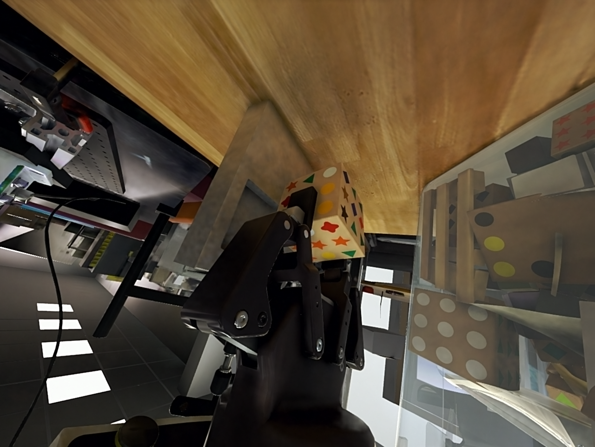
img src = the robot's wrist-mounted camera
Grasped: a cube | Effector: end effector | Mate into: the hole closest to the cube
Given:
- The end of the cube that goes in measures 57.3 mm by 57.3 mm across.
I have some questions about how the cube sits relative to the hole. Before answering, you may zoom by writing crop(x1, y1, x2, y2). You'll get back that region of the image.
crop(130, 40, 360, 270)
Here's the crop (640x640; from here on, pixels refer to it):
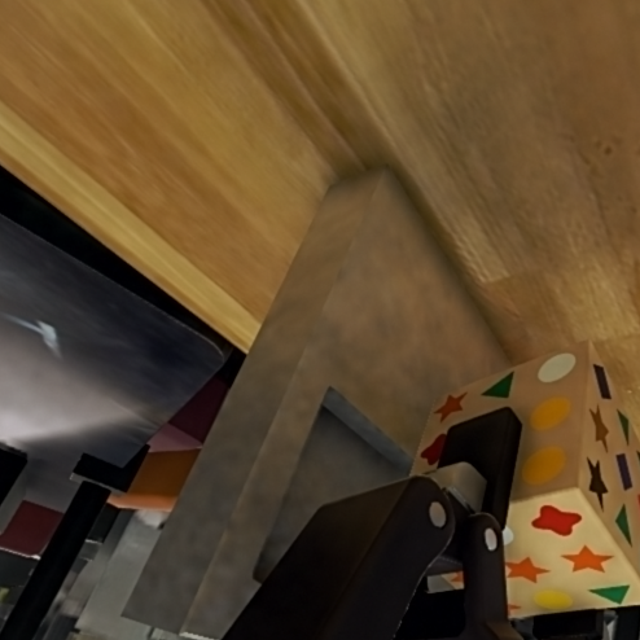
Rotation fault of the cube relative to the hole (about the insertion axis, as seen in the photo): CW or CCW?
CW
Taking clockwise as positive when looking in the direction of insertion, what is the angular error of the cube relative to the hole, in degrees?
12°
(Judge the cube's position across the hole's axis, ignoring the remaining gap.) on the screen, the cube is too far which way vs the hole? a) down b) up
b
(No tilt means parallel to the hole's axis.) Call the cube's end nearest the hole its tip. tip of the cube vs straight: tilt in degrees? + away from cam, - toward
+2°
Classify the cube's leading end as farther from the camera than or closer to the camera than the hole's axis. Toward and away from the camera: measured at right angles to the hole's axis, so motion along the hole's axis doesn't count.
Farther
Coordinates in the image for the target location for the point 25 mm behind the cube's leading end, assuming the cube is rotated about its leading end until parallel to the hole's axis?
(526, 514)
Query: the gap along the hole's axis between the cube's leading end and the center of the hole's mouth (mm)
22
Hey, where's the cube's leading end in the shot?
(460, 510)
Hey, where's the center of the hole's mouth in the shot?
(360, 518)
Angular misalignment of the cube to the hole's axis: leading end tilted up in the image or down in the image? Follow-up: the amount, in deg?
14° down
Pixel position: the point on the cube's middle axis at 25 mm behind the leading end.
(524, 495)
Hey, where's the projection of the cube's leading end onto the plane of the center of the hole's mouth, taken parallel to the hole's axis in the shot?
(409, 507)
